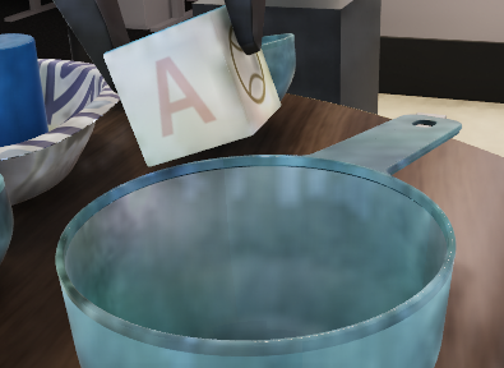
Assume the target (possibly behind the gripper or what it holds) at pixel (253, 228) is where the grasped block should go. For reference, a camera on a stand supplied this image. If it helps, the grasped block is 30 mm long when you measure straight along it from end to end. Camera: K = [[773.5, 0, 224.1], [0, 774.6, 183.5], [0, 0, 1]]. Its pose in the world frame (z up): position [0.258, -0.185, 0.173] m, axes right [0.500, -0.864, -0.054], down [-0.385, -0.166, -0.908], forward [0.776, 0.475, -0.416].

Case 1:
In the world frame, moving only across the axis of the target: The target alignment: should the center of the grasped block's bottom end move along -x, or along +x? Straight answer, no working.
-x
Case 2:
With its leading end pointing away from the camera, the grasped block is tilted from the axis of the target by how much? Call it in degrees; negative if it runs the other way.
-12
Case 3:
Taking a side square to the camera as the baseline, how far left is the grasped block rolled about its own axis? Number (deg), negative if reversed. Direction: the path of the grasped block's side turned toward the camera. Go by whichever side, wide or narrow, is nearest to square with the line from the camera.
22
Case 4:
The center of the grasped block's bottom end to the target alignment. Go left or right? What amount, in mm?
7.6 mm right
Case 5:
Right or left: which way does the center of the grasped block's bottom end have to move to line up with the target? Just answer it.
right
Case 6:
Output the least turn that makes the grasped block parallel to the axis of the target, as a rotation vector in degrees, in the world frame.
[21, -1, 0]
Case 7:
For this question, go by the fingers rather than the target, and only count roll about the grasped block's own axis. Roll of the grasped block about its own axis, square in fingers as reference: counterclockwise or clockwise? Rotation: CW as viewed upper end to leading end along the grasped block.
clockwise
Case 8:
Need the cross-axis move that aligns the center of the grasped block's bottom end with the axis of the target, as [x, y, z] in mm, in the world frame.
[-20.5, -21.0, 0.0]
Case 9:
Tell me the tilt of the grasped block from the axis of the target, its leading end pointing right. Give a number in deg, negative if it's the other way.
17
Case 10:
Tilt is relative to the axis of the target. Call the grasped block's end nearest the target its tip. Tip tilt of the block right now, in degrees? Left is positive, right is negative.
-17°
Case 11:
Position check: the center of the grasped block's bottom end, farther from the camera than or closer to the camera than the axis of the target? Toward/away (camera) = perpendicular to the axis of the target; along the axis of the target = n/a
farther
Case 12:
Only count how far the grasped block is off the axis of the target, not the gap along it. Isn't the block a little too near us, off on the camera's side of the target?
No
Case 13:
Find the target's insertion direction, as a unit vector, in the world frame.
[0.00, 0.00, -1.00]
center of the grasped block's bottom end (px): (217, 136)
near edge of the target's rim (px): (264, 341)
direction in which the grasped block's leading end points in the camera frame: [0.35, 0.91, 0.21]
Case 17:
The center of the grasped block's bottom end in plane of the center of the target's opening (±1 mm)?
no
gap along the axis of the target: 12.3 mm
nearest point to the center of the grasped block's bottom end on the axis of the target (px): (251, 179)
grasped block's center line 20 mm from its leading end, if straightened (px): (212, 60)
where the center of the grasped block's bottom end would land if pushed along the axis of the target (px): (220, 179)
